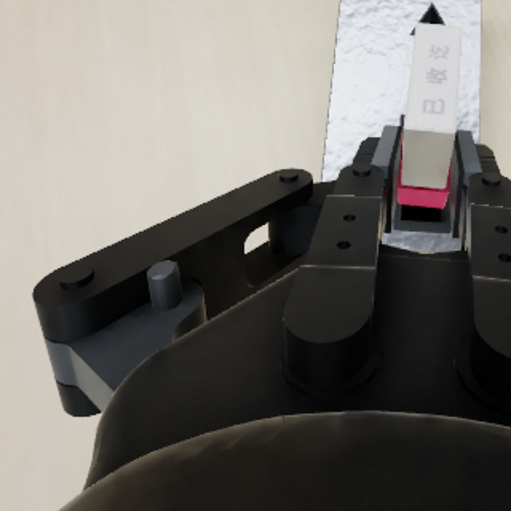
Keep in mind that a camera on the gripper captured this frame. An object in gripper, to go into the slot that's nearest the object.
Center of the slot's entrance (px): [424, 171]
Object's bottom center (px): [425, 158]
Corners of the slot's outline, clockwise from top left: [404, 123], [449, 125], [446, 222], [398, 220]
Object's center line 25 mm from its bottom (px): [428, 133]
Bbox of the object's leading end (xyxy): [397, 113, 450, 208]
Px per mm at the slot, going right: 2.4
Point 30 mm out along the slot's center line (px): [426, 160]
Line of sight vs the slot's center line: 8°
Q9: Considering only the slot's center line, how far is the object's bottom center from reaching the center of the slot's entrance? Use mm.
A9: Unclear when looking along the axis: probably 0 to 18 mm. A look from the side would settle it.
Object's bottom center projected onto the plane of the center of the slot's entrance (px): [424, 161]
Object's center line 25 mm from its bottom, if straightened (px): [427, 147]
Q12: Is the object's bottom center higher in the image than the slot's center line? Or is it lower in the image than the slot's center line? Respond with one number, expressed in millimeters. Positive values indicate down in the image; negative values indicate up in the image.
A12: -4.1
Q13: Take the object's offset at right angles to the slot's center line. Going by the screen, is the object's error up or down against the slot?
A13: The error is up on the screen.
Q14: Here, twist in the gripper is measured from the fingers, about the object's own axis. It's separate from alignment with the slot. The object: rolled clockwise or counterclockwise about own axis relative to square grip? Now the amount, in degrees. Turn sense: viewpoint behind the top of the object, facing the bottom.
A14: 2° clockwise
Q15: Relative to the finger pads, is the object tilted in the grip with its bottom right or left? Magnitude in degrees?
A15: 1° left
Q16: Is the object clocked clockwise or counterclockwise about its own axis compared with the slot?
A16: Clockwise
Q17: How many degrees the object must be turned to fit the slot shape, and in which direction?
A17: 3° counterclockwise
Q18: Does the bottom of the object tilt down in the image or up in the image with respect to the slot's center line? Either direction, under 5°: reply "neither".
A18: Down
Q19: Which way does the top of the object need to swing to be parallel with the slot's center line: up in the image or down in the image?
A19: Down
